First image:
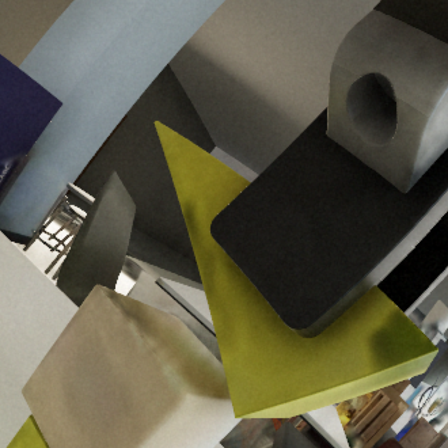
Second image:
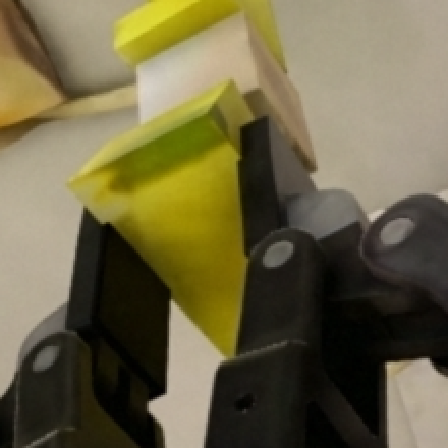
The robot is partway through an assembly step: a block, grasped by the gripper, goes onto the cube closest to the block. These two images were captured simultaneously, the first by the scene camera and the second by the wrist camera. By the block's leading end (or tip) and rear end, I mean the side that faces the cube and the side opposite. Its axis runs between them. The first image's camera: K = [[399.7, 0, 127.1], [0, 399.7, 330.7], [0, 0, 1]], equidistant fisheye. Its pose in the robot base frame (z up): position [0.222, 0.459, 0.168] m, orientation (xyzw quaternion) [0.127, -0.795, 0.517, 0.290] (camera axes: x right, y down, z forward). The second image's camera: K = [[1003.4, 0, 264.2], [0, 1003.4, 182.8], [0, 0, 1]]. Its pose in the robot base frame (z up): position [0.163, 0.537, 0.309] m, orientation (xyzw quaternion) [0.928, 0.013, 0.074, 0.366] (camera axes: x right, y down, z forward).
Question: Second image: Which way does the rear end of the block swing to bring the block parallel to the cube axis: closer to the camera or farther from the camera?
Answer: farther
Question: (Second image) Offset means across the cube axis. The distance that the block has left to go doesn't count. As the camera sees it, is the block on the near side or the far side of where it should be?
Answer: the far side
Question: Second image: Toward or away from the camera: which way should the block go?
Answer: Toward the camera
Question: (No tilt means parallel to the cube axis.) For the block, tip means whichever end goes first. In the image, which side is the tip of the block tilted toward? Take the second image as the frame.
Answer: Right
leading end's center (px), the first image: (226, 265)
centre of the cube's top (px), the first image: (182, 346)
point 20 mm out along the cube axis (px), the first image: (251, 263)
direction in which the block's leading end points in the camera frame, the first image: [-0.77, 0.34, 0.54]
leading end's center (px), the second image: (241, 237)
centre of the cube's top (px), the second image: (232, 159)
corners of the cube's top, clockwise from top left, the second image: (138, 146), (259, 84), (321, 171), (208, 225)
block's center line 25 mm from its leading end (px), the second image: (222, 285)
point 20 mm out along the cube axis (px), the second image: (242, 225)
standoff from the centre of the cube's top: 17 mm
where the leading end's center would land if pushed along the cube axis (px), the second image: (232, 182)
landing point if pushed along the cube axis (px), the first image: (173, 329)
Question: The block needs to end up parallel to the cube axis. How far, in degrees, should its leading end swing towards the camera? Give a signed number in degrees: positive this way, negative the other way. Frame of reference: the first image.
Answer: +16
